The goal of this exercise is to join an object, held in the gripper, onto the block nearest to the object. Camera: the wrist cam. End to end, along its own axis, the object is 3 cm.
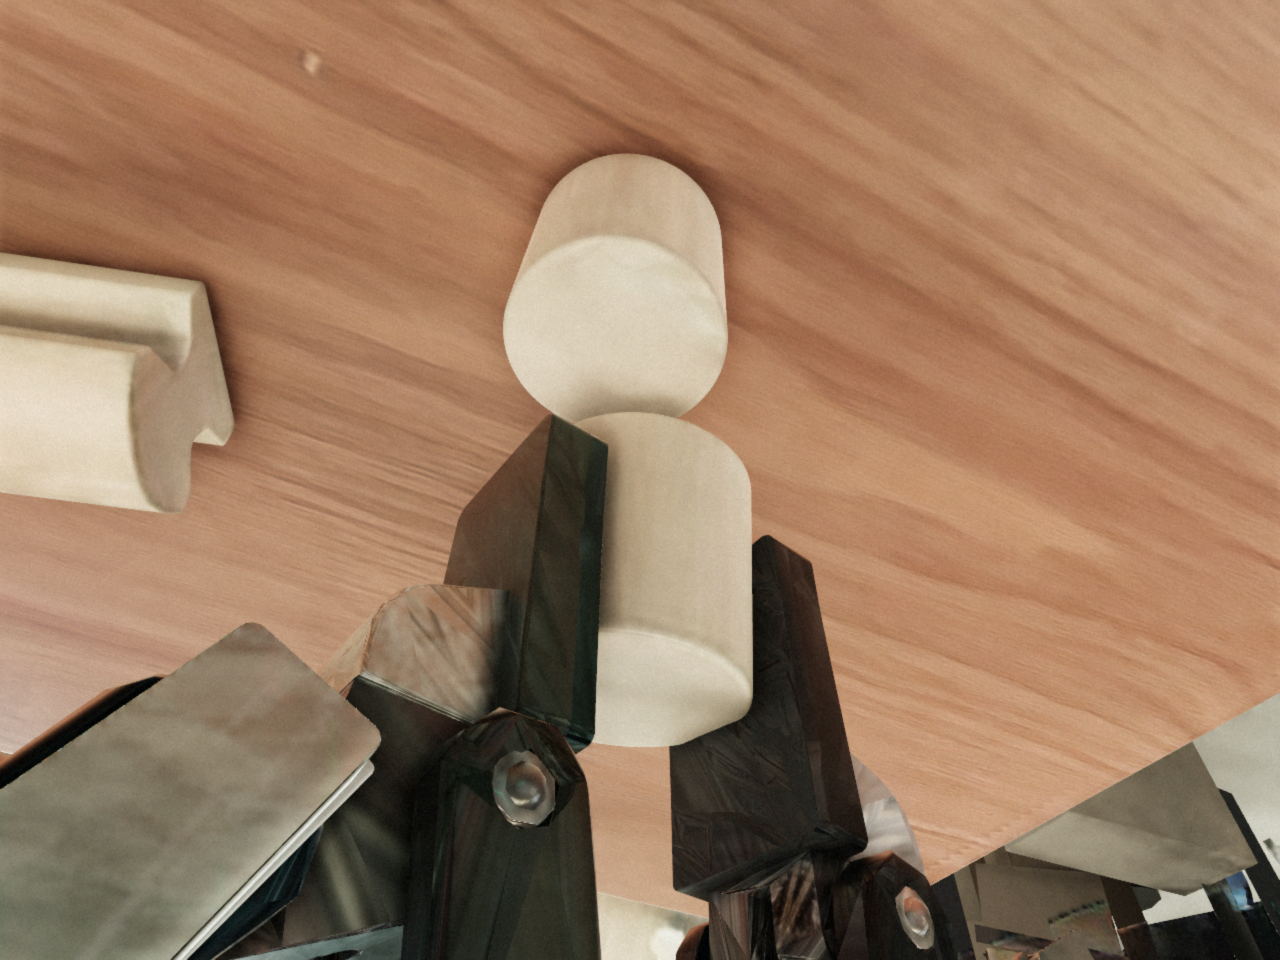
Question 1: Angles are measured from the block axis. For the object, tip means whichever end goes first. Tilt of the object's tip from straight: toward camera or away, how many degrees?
Toward, 8°
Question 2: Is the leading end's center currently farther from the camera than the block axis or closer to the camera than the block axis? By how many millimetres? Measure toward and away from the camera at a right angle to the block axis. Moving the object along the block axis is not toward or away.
16.3 mm farther
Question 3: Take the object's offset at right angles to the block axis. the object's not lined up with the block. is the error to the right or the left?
to the right
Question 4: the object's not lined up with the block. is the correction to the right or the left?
to the left
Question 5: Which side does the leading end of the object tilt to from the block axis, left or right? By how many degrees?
2 deg right
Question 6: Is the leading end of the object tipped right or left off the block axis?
right
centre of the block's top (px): (614, 345)
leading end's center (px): (641, 486)
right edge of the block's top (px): (727, 355)
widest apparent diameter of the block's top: 227 px
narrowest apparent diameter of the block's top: 195 px
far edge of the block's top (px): (608, 434)
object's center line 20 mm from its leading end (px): (628, 616)
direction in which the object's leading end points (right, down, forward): [0.08, -0.75, 0.65]
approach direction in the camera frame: [0.04, -0.65, 0.76]
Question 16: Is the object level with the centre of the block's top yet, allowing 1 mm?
no
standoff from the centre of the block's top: 8.3 mm
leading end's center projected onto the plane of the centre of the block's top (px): (644, 448)
